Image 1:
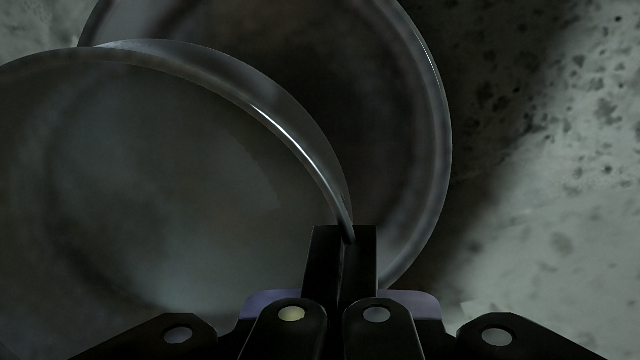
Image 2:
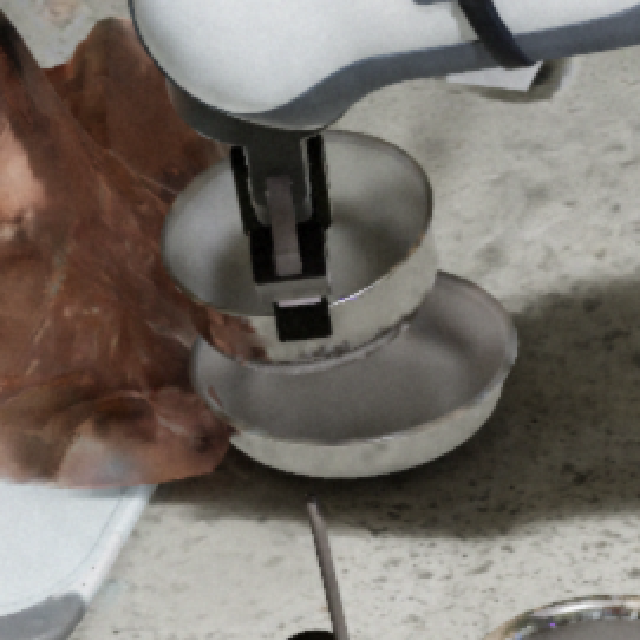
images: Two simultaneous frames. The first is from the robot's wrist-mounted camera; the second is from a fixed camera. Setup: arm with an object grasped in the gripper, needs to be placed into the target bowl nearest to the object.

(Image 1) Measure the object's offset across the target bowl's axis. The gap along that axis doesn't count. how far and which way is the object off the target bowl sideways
11 mm left
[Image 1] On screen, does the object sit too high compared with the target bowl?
No
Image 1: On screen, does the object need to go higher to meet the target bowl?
Yes
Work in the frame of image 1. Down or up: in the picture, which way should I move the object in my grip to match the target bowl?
up
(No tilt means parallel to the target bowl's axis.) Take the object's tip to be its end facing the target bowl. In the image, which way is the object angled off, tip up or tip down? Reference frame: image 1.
Tip up
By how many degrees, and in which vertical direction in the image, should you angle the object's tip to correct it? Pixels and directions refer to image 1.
7° down
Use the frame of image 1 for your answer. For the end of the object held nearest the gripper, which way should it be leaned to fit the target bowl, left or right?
left
